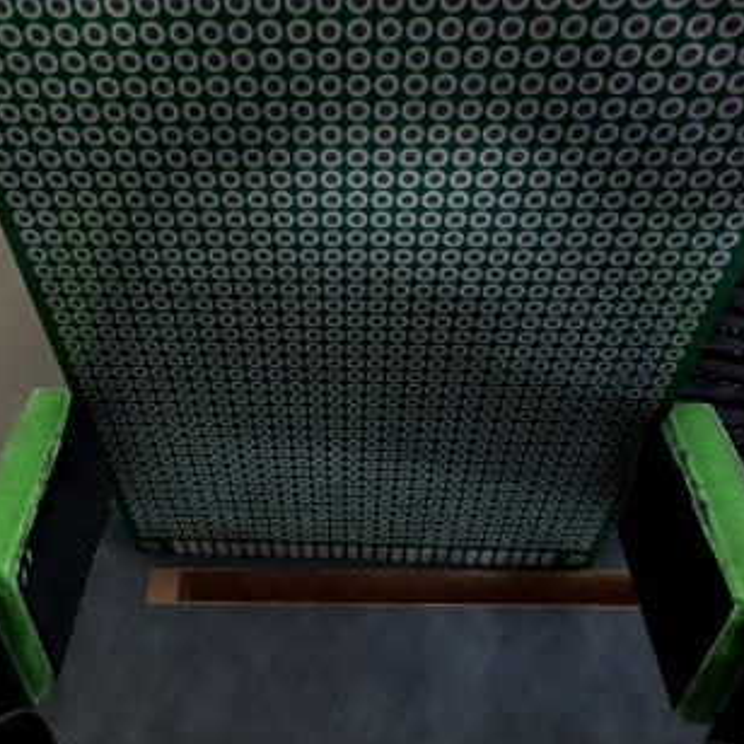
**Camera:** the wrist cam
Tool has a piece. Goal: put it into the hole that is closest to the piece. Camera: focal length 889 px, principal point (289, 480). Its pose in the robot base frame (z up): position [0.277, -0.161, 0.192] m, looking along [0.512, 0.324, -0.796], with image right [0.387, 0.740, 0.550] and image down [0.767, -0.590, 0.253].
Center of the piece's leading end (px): (360, 557)
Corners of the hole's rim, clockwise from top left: (180, 570), (663, 573), (670, 606), (176, 601)
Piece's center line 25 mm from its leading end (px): (362, 480)
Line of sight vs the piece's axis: 27.8°
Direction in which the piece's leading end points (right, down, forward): [0.05, 0.54, 0.84]
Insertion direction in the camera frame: [0.07, 0.54, 0.84]
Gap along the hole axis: 1 mm
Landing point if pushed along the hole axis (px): (360, 560)
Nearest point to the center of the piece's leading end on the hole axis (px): (418, 583)
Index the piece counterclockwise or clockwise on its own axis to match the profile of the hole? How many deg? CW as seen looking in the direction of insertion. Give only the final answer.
Counterclockwise, 1.4°
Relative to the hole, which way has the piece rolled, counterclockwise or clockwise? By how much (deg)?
Clockwise, 1.4°
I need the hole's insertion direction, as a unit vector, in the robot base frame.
[0.87, 0.00, -0.49]
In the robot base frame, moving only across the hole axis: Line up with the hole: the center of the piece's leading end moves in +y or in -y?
+y
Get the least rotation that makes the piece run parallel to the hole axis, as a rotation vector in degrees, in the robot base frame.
[0, -1, 0]
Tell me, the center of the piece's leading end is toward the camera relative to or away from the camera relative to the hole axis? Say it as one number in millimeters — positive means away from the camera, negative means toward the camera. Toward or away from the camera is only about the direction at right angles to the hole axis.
4
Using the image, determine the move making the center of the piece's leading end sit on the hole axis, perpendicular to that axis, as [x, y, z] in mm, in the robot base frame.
[5.3, 3.5, 9.4]
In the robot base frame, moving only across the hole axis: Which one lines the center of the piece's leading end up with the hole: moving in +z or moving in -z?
+z
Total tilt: 0.8°
